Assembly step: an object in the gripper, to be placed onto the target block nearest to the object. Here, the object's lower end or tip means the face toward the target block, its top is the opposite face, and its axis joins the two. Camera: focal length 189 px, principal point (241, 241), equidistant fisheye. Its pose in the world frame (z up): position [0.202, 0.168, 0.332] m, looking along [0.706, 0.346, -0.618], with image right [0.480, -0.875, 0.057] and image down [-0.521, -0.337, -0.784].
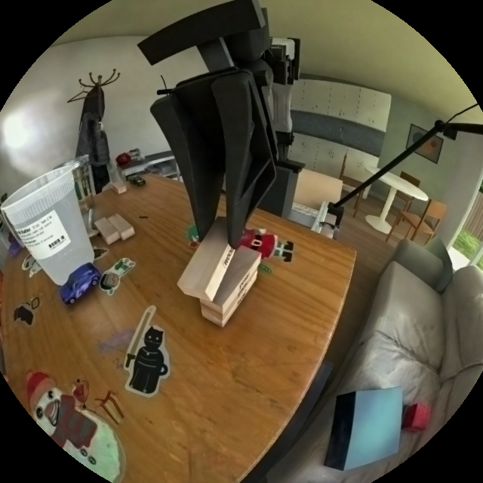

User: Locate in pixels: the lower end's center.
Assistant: (217, 258)

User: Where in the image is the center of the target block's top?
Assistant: (233, 270)

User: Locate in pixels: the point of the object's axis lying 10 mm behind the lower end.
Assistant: (213, 250)

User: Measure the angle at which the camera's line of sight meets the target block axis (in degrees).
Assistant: 43 degrees

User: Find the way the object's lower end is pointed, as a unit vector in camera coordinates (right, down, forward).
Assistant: [0.19, 0.70, 0.69]

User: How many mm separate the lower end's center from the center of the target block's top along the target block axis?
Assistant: 20.8 mm

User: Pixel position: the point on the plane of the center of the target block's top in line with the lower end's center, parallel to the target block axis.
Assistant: (217, 275)

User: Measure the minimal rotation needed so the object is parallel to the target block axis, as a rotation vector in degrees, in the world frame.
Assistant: [9, 12, 0]

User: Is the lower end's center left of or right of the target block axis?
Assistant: left

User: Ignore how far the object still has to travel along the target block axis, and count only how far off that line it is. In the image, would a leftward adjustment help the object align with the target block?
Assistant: No

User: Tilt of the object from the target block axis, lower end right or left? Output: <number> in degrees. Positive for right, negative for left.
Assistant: +15

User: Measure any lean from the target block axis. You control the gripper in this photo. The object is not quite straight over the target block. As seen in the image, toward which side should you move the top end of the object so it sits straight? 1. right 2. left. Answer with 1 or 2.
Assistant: 1

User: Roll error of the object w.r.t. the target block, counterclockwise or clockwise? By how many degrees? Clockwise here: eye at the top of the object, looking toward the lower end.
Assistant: counterclockwise, 10 degrees

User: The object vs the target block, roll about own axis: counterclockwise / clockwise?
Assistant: counterclockwise

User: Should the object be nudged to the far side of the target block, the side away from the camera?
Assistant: Yes

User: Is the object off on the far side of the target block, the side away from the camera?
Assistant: No

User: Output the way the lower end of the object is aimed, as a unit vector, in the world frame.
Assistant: [0.21, -0.16, -0.96]

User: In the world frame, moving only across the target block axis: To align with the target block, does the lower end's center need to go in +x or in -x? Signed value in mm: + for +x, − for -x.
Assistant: +12.6

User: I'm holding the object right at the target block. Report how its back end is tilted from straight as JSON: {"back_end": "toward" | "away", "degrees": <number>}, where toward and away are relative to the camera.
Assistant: {"back_end": "toward", "degrees": 6}

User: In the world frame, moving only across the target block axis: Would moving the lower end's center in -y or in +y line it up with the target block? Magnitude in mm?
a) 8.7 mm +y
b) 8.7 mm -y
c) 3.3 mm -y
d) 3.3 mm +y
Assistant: b
